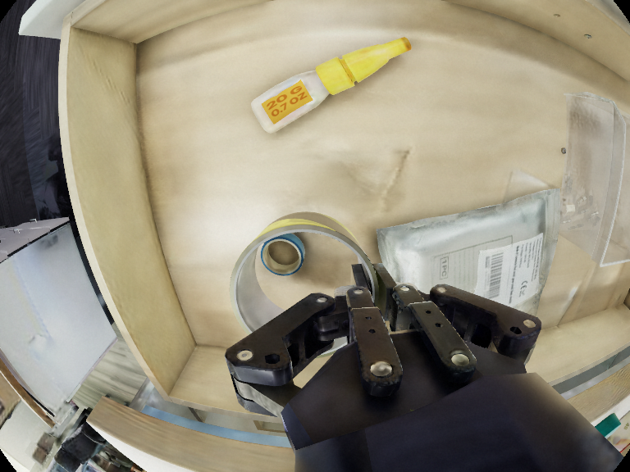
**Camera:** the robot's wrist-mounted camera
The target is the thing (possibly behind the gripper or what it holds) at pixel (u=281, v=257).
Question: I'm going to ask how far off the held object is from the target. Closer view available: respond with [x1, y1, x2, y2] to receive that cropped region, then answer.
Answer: [220, 140, 400, 320]
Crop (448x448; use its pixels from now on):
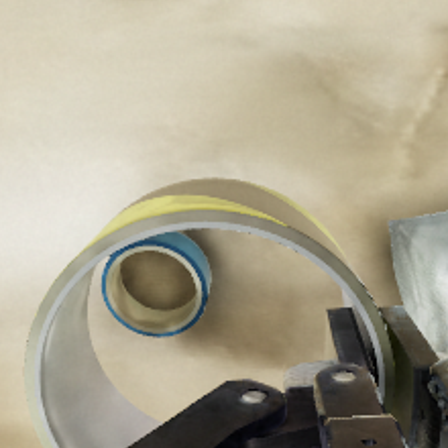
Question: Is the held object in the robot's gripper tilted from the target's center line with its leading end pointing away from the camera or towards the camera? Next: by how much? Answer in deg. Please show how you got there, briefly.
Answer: If it were straight, the held object would be seen about 30° from end-on
It's seen about 20° from end-on
Its tail end leans 30 - 20 = 10° towards the camera, so its leading end points away from the camera
Final answer: away, 10°
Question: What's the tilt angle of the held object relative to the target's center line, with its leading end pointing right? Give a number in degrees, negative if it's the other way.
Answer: -1
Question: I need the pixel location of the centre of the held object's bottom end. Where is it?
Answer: (215, 320)
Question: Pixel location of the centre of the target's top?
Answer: (153, 290)
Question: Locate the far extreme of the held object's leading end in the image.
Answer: (175, 439)
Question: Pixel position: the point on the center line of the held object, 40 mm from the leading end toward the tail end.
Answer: (209, 375)
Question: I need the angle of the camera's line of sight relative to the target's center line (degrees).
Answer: 29°
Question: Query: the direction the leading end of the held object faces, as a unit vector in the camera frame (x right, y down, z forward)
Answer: [0.00, -0.21, 0.98]
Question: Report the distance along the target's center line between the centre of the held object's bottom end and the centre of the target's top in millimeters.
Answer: 9.9 mm
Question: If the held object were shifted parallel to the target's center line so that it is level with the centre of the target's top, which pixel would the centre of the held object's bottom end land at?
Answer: (218, 305)
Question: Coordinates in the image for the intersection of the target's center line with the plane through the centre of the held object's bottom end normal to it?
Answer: (147, 305)
